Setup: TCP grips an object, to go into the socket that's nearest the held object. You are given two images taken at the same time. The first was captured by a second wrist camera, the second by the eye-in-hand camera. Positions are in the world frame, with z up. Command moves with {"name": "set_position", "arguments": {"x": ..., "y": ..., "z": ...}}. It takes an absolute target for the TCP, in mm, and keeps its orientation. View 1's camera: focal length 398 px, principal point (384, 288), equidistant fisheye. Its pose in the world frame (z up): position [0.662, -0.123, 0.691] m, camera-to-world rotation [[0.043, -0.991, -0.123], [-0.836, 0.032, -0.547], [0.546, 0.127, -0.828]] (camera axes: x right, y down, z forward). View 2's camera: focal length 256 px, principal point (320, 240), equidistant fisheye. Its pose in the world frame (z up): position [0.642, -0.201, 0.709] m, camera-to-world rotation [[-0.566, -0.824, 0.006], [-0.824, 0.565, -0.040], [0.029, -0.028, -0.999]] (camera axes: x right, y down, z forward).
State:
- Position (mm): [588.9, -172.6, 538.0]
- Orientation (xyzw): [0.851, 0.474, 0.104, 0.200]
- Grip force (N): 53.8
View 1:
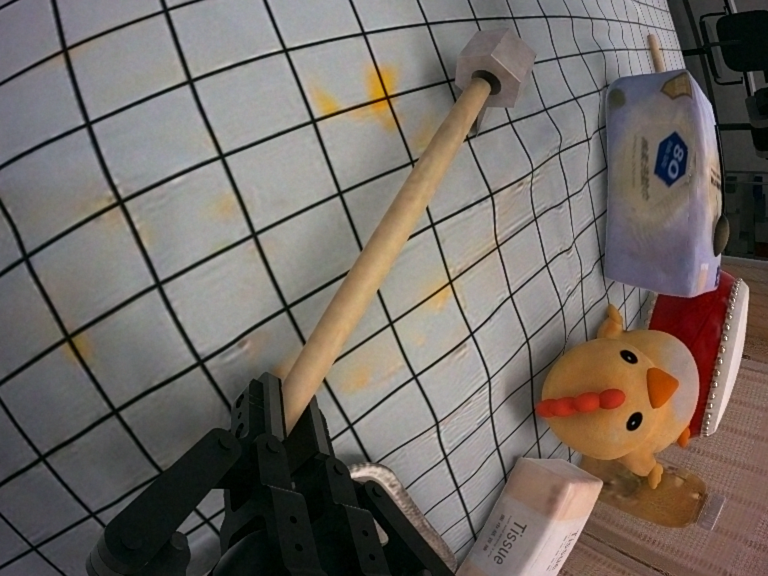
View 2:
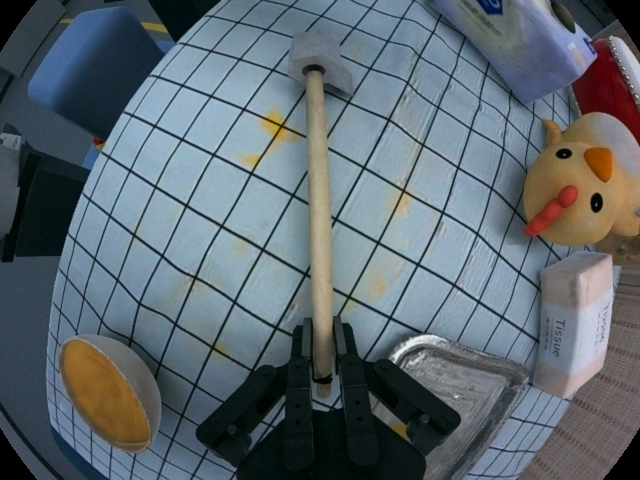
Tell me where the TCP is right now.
[588.9, -172.6, 538.0]
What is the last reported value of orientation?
[0.851, 0.474, 0.104, 0.200]
